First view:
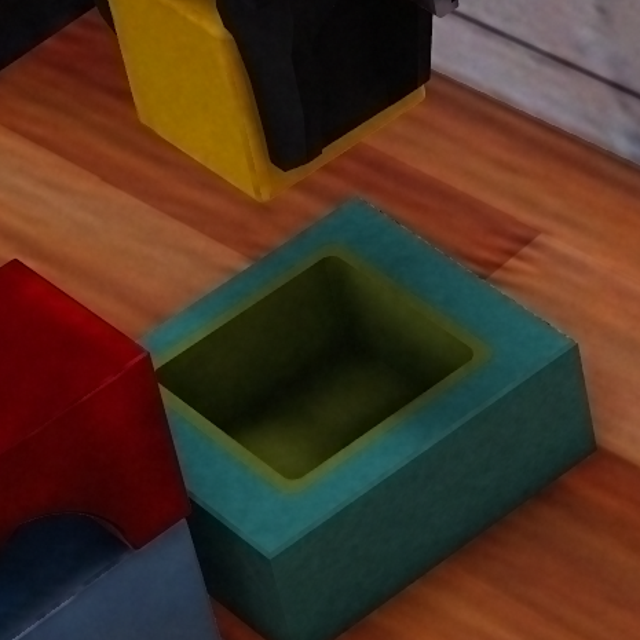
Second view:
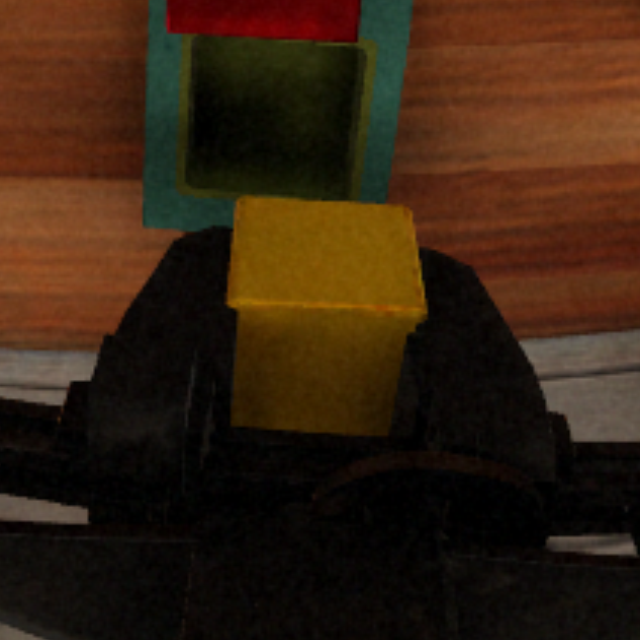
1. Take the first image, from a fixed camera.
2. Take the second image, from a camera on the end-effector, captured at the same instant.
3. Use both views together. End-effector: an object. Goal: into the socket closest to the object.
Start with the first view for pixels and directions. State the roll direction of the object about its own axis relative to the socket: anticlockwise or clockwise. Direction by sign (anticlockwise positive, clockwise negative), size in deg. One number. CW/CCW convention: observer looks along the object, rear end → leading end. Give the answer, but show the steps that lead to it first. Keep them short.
Across its leading end, its midline runs from (199, 165) to (364, 59)
Matched to the socket, that would run from (198, 165) to (365, 59)
So it's rolled about 1° anticlockwise
So: 1
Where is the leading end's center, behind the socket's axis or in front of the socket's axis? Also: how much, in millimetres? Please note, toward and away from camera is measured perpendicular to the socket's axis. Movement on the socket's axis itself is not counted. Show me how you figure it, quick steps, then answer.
The first view: leading end at (282, 112), socket at (312, 364)
The second view: leading end at (317, 270), socket at (273, 120)
Let g be the gap along the axis, d the offset away from the first view's camera, and s the offset to the right in the first view
s ≈ 4.1 mm
In the first view it looks 34.6 mm out along the axis: 0.75 g + 0.66 d = 34.6
In the second view it looks 9.0 mm across the axis (right is positive): 0.86 d - 0.52 s = 9.0
Solving: g = 34.7 mm, d = 12.9 mm
So: 12.9 mm behind
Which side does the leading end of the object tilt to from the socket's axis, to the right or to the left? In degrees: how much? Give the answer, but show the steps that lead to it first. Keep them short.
Leading end at (282, 112)
10 mm back along its center line: (269, 54)
If it were straight, that would be at (269, 55)
The difference has a component of 0.4 px to the right
At about 7.39 px/mm, that's 0.4 / 7.39 = 0.1 mm
Its rear end leans asin(0.1 / 10) = 1° that way, so its leading end points to the left
So: 1° left
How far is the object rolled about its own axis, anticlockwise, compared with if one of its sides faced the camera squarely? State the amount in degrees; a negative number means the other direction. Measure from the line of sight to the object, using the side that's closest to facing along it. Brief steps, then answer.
Across its leading end, its midline runs from (199, 165) to (364, 59)
Square to the camera, that would run from (177, 135) to (388, 88)
So it's rolled about 31° anticlockwise
So: 31
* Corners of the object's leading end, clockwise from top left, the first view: (135, 123), (299, 19), (431, 100), (265, 209)
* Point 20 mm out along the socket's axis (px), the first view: (287, 258)
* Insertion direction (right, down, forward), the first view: [0.14, 0.73, 0.67]
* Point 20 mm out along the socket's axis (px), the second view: (270, 173)
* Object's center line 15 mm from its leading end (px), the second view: (318, 325)
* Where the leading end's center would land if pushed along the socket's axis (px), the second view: (315, 168)
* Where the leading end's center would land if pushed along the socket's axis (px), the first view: (326, 299)
